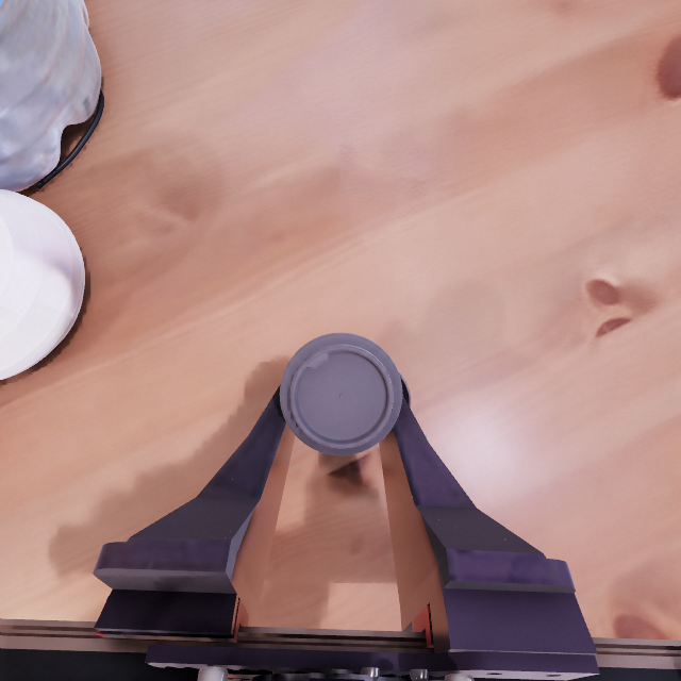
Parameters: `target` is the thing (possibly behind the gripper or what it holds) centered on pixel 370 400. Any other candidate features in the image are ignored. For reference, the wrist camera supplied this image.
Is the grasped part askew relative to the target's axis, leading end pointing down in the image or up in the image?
Up
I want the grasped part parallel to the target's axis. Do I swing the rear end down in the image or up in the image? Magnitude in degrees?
Up, 13.1 degrees
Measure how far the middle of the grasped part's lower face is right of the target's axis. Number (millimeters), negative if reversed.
-11.2
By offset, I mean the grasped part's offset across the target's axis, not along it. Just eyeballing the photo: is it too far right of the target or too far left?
It's too far left.
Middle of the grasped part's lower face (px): [341, 393]
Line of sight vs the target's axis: 5.4 degrees
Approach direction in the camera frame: [0.00, 0.20, 0.98]
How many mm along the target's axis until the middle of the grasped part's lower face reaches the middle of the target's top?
Can't tell exactly when looking along the axis: about 29 to 47 mm. A side view would help.
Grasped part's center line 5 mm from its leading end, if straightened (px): [341, 391]
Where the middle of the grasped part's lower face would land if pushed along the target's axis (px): [340, 400]
